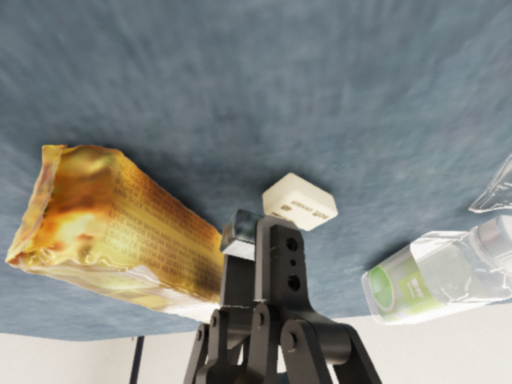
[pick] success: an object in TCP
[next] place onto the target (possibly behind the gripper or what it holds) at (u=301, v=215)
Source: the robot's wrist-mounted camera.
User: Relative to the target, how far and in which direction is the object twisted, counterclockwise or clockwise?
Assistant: It's twisted 15° counterclockwise.
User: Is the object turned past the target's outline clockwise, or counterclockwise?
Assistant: counterclockwise
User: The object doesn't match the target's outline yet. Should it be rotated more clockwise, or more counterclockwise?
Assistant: It should be rotated more clockwise.
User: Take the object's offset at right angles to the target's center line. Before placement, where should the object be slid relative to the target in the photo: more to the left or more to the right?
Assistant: It should be slid more to the right.
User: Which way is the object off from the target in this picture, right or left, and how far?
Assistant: Left, 24.7 mm
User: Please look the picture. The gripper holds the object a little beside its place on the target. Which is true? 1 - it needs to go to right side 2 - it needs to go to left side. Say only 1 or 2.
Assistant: 1
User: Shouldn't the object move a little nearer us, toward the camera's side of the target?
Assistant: No
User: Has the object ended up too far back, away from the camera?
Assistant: No
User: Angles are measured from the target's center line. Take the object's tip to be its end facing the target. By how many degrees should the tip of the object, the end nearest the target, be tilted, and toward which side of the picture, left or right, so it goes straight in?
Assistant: 10° to the left
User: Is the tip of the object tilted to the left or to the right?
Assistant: The tip is tilted to the right.
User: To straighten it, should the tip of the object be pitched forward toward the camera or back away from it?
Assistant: The tip should be pitched back away from the camera.
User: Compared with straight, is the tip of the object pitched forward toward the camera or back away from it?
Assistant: The tip is pitched forward toward the camera.
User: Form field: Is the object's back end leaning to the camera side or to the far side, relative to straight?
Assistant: The back end leans 3° to the far side.
